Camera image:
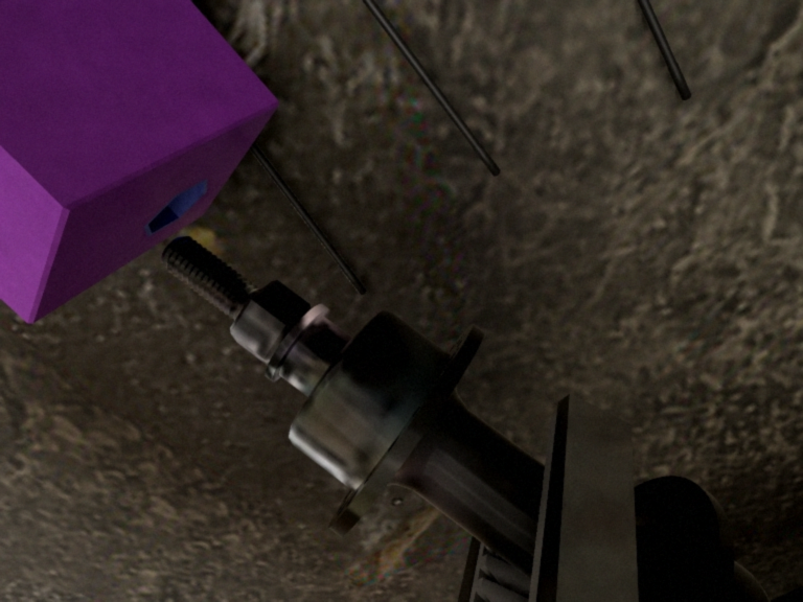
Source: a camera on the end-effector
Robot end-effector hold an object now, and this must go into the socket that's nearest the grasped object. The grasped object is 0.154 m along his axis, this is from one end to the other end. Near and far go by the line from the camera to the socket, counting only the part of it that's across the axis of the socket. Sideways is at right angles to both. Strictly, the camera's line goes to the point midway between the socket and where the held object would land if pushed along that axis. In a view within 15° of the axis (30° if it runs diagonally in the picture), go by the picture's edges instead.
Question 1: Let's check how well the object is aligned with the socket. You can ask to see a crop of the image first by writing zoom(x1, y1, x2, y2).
zoom(60, 80, 460, 480)
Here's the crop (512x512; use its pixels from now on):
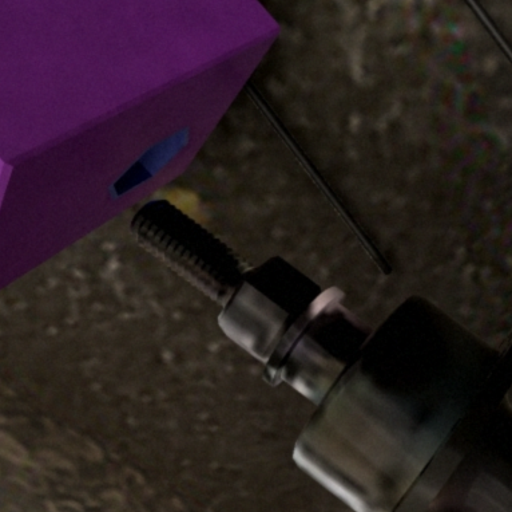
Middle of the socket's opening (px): x=150, y=163
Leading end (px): x=146, y=217
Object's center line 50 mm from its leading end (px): x=422, y=423
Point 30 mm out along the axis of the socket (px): x=286, y=305
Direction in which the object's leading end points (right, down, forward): [-0.81, -0.58, 0.08]
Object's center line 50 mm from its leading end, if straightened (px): x=377, y=453
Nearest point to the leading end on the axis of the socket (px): x=181, y=196
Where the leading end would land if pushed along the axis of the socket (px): x=112, y=182
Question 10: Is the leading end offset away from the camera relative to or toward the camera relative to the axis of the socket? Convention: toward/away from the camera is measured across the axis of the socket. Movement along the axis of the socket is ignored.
Toward
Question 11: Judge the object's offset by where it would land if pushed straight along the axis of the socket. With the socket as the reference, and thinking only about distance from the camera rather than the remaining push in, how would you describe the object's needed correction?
Further from the camera
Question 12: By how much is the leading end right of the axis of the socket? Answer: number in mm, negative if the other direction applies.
-5.9
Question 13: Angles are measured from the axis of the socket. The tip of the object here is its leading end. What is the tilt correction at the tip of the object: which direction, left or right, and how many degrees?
Right, 8.8°
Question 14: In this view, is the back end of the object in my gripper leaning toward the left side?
No
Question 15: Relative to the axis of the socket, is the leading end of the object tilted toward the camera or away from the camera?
Away
